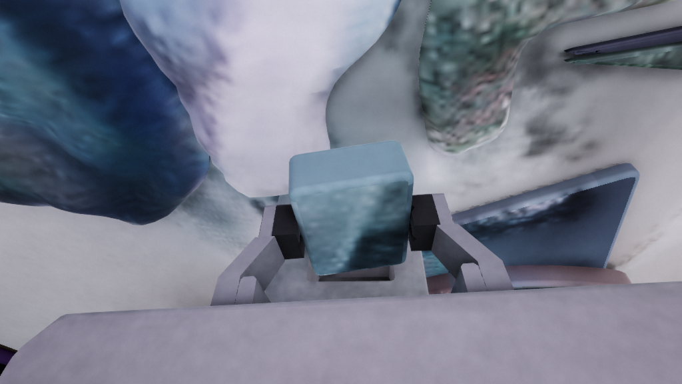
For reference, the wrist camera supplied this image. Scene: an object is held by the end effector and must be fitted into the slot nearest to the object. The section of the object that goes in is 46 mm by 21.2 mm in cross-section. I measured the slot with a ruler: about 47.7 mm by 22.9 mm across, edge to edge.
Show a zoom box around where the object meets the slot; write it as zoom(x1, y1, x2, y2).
zoom(240, 120, 490, 370)
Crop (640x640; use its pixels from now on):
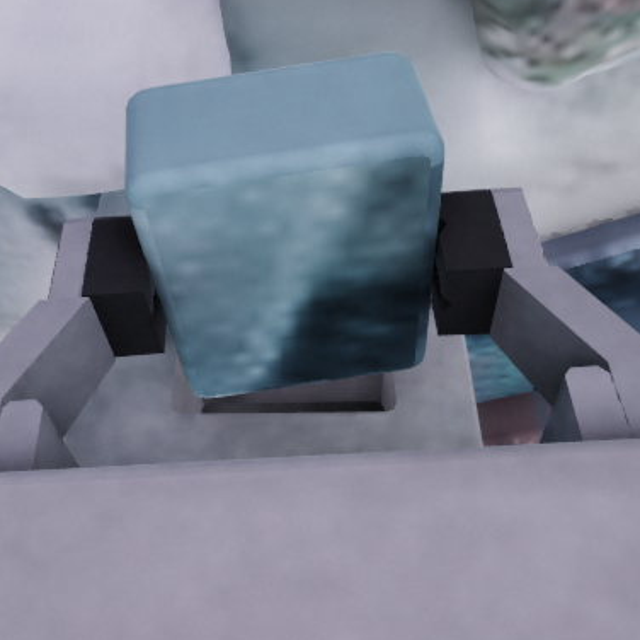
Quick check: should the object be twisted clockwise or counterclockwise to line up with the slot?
clockwise
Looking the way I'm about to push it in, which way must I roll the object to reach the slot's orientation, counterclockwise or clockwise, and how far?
Clockwise, 7.5°.
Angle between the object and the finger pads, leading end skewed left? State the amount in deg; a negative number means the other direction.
-1.1
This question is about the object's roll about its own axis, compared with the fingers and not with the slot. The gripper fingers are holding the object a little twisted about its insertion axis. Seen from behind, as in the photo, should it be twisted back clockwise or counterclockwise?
Clockwise
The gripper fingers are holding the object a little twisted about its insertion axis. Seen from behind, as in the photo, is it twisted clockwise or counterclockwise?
Counterclockwise
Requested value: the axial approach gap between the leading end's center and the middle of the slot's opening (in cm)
1.53
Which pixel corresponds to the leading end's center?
(301, 341)
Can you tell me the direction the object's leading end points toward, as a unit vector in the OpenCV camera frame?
[0.11, 0.67, 0.73]
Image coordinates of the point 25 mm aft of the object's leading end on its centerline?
(291, 266)
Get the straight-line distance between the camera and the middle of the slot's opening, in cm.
18.1 cm
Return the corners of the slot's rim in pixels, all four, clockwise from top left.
(179, 322), (388, 318), (397, 411), (169, 414)
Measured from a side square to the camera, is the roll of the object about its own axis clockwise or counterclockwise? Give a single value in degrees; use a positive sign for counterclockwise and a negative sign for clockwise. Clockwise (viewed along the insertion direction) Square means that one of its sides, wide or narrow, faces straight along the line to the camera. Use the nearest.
1.1
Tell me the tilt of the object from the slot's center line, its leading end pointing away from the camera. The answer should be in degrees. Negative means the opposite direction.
1.2
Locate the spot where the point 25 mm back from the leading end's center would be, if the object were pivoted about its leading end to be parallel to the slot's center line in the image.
(295, 263)
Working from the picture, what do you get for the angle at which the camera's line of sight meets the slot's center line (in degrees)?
31.4
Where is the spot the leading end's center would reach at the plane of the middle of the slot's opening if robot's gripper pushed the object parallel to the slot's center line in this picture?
(305, 380)
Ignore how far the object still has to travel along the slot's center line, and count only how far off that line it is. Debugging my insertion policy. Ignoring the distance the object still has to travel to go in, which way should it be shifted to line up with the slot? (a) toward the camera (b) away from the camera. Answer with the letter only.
b
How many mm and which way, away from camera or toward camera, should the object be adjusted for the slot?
4.4 mm away from the camera.
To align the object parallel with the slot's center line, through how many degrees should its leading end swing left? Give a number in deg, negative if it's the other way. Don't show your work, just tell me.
1.5
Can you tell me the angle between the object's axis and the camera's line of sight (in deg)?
31.7
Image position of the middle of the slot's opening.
(282, 364)
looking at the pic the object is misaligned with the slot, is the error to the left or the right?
to the right
